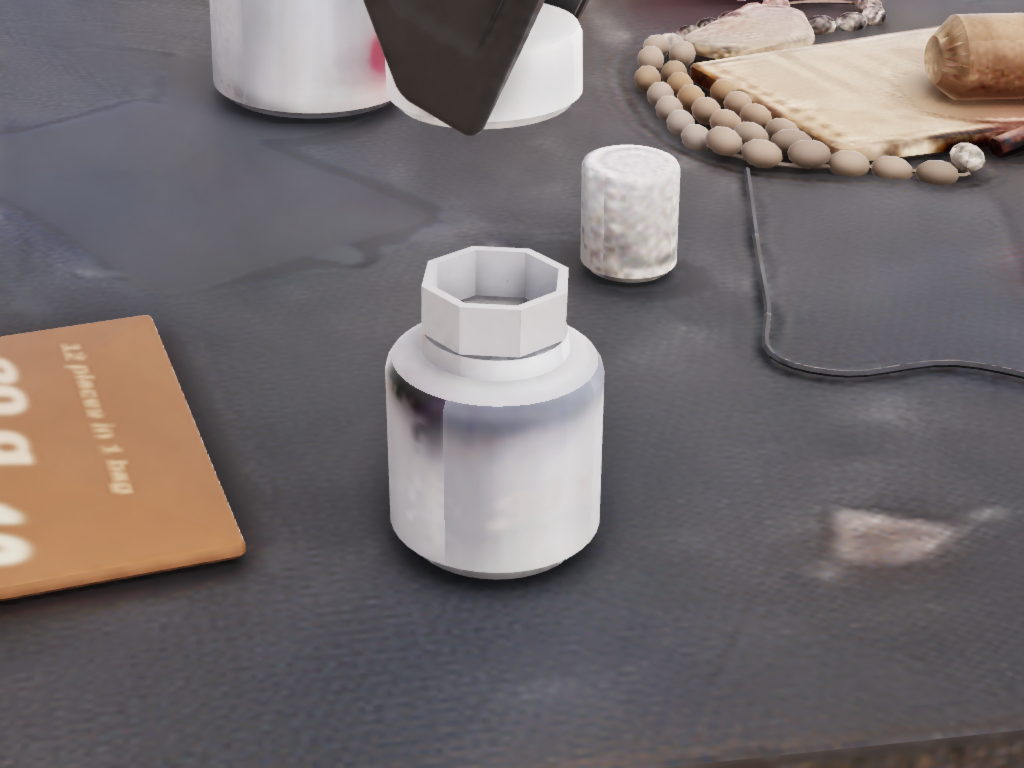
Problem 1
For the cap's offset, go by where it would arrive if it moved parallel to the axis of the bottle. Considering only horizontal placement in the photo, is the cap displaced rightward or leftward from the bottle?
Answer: It's displaced leftward.
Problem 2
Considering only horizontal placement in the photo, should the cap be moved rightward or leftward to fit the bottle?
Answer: It should be moved rightward.
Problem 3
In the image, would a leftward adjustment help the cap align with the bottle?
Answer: No
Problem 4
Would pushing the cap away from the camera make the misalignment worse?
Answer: Yes
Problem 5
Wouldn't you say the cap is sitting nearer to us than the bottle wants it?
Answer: No
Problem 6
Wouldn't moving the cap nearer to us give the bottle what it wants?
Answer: Yes
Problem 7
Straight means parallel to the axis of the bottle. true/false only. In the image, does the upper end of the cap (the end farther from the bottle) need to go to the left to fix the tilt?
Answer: false
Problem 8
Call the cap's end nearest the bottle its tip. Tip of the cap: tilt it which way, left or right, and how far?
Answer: 2° to the left
